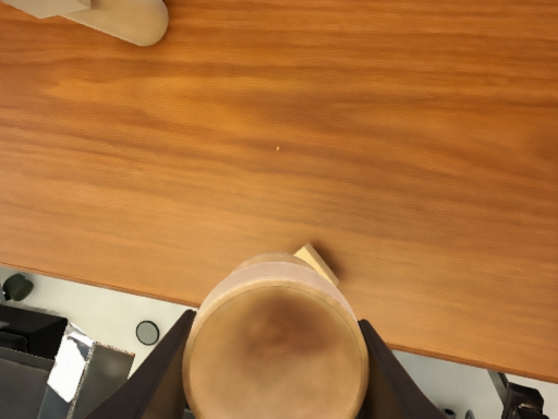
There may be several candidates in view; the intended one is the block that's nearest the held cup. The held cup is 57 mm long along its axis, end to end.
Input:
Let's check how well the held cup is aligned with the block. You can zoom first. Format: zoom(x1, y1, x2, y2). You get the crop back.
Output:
zoom(120, 139, 400, 419)
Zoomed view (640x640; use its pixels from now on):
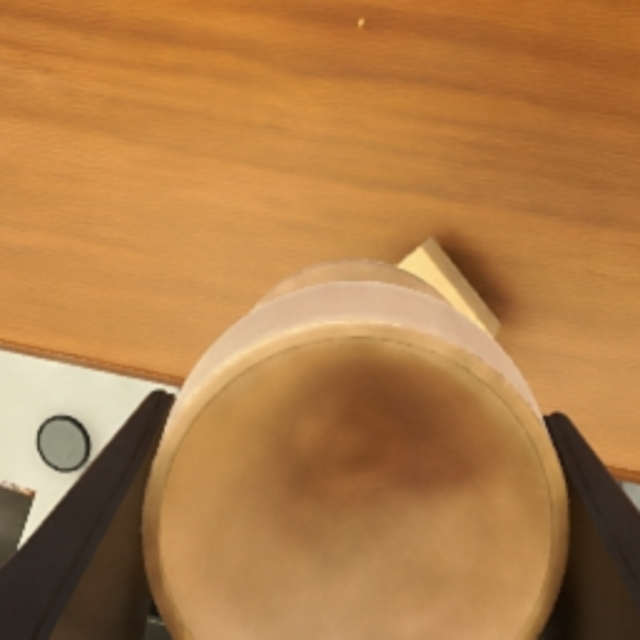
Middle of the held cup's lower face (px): [353, 383]
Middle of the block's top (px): [412, 327]
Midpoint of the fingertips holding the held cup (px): [349, 415]
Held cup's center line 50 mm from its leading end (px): [355, 508]
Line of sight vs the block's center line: 18.1°
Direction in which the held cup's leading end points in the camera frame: [-0.02, -0.07, 1.00]
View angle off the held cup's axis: 16.3°
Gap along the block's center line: 83.0 mm
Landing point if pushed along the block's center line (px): [440, 282]
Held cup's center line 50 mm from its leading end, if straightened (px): [243, 510]
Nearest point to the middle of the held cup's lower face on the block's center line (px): [313, 447]
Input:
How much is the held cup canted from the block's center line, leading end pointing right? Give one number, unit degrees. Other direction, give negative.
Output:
-15.1
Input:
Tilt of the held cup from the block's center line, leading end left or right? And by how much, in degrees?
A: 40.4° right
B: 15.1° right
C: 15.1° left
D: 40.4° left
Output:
C
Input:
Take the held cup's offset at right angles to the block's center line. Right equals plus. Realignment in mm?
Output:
-7.0 mm
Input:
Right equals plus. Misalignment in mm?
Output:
7.0 mm
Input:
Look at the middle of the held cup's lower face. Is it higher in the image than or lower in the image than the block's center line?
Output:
Higher
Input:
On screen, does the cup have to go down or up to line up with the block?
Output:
Down
